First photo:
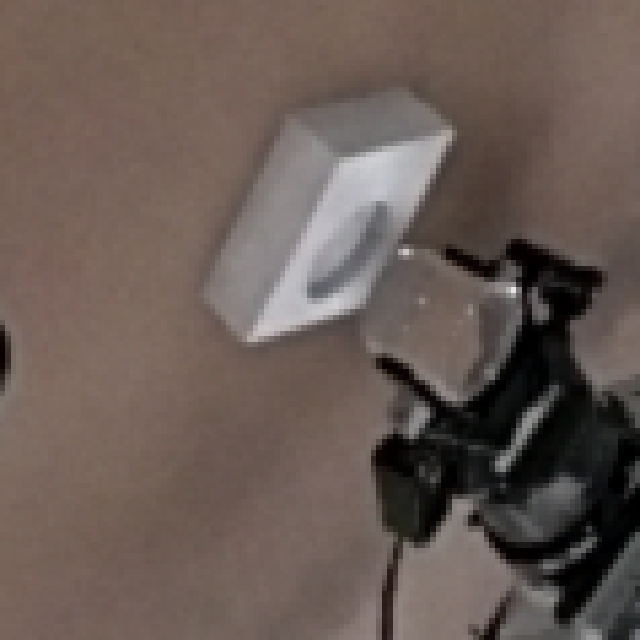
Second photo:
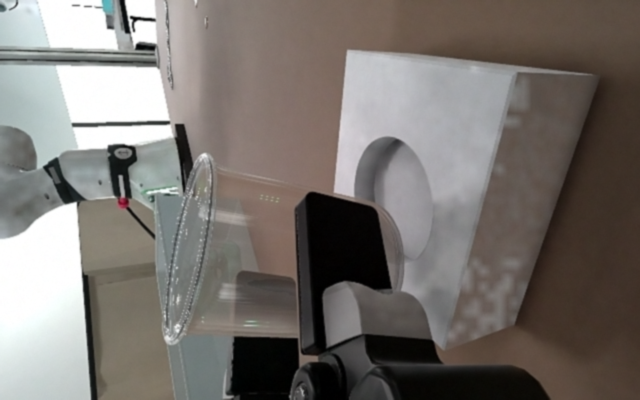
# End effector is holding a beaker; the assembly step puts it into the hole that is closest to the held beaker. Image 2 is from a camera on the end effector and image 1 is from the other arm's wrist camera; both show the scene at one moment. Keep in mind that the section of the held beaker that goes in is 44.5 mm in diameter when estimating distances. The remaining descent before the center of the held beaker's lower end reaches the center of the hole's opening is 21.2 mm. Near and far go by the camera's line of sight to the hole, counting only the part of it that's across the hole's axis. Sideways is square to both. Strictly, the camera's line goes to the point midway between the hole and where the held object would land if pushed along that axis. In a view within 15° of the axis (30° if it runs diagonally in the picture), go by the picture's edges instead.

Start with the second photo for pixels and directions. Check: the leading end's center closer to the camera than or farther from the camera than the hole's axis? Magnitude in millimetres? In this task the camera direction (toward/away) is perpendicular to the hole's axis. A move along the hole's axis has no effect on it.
10.1 mm closer
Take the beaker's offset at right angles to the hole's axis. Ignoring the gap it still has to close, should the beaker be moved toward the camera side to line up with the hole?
No
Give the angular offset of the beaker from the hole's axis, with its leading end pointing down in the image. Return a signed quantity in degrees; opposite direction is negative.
17
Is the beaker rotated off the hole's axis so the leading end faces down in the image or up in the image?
down
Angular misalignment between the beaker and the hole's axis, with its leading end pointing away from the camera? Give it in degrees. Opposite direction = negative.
5
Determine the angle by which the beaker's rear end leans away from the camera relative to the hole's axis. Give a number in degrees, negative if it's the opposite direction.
-5
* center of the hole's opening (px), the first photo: (348, 251)
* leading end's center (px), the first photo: (391, 296)
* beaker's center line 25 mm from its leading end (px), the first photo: (429, 316)
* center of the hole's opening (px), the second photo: (387, 201)
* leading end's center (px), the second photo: (365, 269)
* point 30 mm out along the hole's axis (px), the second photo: (317, 211)
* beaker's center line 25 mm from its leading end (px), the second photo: (297, 260)
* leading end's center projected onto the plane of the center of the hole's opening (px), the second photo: (416, 257)
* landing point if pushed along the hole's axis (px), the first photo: (362, 268)
